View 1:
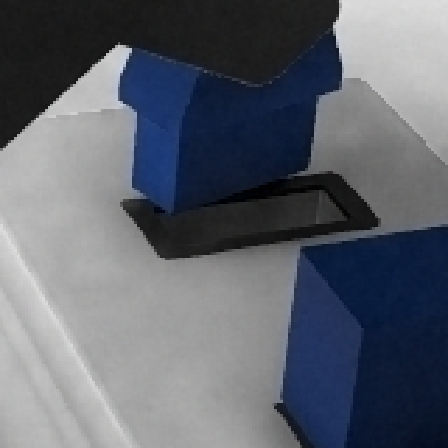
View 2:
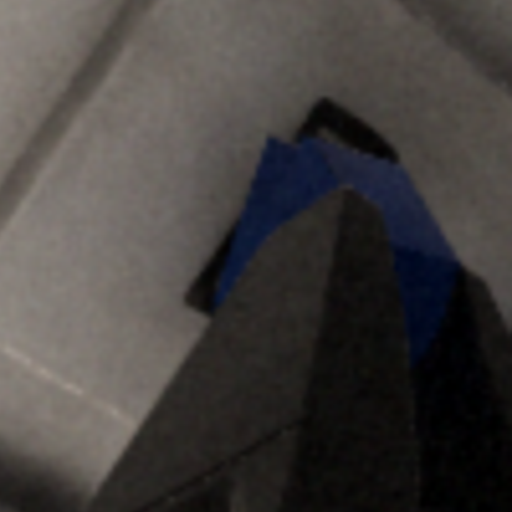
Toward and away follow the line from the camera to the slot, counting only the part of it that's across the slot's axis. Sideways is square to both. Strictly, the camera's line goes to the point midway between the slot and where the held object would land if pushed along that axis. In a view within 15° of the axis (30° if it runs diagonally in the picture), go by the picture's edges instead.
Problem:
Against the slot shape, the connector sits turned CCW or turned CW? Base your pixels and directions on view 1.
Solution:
CCW
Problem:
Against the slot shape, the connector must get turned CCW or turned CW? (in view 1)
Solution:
CW
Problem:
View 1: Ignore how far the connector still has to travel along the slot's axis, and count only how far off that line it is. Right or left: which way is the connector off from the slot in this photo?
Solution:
It's off to the left.
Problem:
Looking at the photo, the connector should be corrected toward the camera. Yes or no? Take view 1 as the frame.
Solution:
Yes
